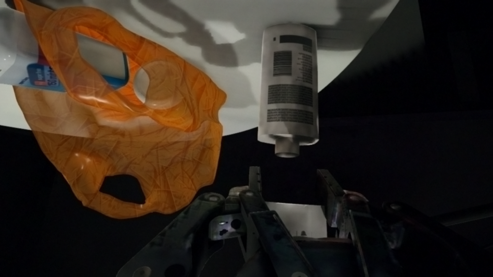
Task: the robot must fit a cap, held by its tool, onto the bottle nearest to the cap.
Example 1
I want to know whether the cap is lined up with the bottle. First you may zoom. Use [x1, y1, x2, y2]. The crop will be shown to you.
[230, 137, 370, 277]
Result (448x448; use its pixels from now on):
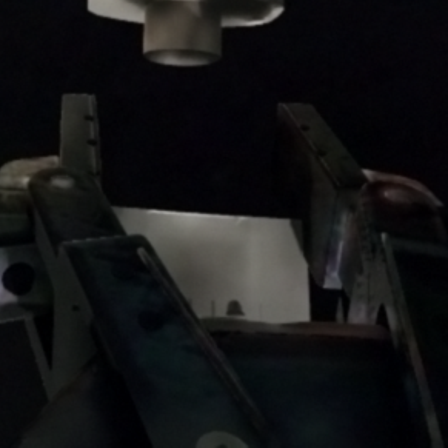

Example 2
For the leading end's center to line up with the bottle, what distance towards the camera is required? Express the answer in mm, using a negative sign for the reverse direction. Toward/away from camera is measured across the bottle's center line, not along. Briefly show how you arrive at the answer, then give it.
Leading end at (189, 211), bottle at (182, 57)
Gap along the axis ≈ 34.9 mm
Pushed straight on, it lands at (191, 48)
Its miss has a component of 9.0 px closer to the camera
Scale that way ≈ 0.96 px/mm
Offset = 9.0 / 0.96 = 9.4 mm
Final answer: -9.4

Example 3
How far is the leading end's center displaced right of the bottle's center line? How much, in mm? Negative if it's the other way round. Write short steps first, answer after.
Leading end at (189, 211), bottle at (182, 57)
Gap along the axis ≈ 34.9 mm
Pushed straight on, it lands at (191, 48)
Its miss has a component of 9.4 px right
Scale that way ≈ 4.45 px/mm
Offset = 9.4 / 4.45 = 2.1 mm
Final answer: 2.1

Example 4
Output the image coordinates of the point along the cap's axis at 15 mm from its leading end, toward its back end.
(188, 288)

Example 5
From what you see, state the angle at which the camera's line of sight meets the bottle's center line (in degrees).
78 deg

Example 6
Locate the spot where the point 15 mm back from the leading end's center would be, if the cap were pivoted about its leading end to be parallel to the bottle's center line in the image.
(188, 288)
